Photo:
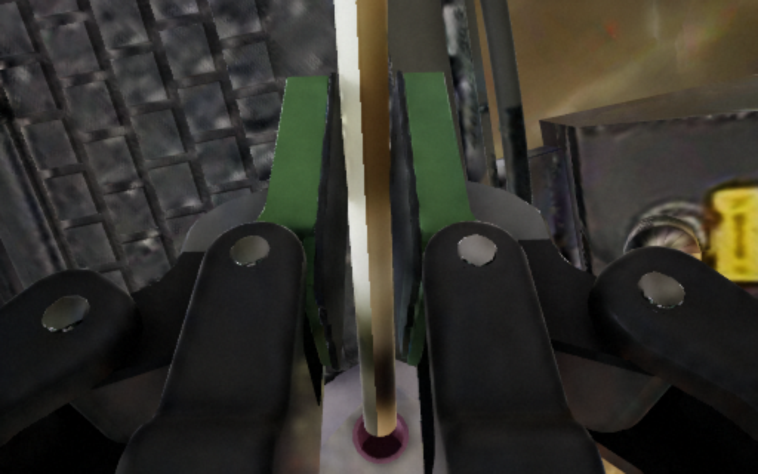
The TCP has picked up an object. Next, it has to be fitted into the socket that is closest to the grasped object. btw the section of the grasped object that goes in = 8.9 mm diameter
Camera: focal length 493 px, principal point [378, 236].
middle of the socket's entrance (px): [380, 434]
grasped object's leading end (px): [380, 422]
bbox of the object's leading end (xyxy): [364, 409, 396, 436]
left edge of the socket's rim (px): [357, 436]
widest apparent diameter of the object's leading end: 33 px
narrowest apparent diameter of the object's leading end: 27 px
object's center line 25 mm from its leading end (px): [377, 353]
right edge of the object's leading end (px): [396, 421]
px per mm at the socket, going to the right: 3.5
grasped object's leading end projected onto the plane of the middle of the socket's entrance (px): [381, 434]
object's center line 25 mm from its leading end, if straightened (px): [377, 378]
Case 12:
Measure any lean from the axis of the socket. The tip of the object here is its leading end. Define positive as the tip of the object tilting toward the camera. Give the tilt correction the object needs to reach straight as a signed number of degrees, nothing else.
-17
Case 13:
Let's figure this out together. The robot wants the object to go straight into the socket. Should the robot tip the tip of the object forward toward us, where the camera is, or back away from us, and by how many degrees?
Back away from us, 17 degrees.
